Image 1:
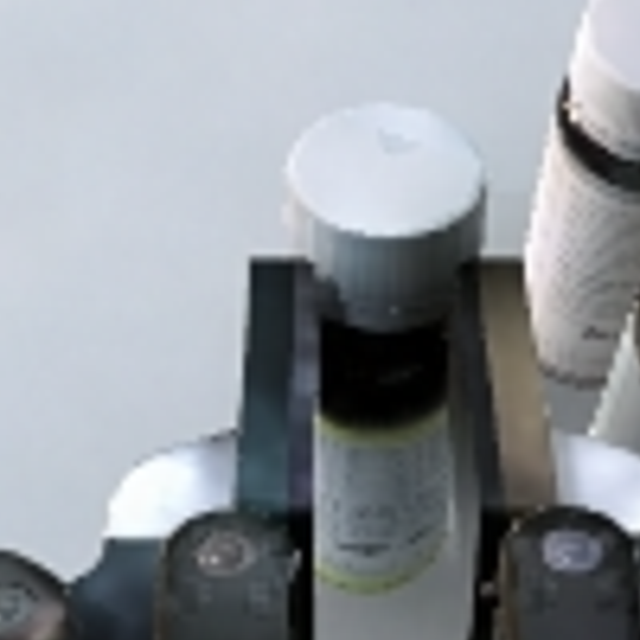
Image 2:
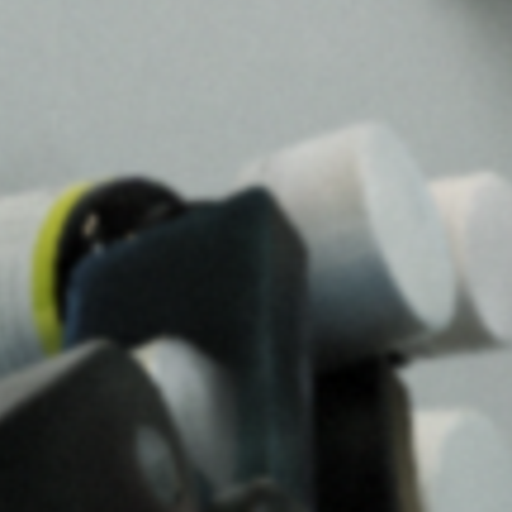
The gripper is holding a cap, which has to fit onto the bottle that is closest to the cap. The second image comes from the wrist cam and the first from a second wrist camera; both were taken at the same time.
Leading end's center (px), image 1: (383, 260)
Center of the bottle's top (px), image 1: (379, 299)
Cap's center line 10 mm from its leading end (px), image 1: (386, 193)
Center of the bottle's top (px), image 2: (215, 278)
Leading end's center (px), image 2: (284, 268)
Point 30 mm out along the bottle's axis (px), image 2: (479, 240)
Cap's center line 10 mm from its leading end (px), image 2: (376, 236)
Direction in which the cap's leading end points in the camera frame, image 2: [-0.88, 0.34, 0.33]
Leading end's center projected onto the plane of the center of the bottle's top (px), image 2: (218, 277)
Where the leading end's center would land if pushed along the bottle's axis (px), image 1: (381, 296)
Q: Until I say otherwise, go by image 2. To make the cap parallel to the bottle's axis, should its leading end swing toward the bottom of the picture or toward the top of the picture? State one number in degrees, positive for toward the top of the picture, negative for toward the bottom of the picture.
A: 10
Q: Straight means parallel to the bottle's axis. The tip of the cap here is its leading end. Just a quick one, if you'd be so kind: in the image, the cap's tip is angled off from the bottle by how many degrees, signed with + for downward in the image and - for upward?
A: +10°
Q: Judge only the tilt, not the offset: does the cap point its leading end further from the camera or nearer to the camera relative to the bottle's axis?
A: Nearer
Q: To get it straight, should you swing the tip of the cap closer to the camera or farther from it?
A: farther
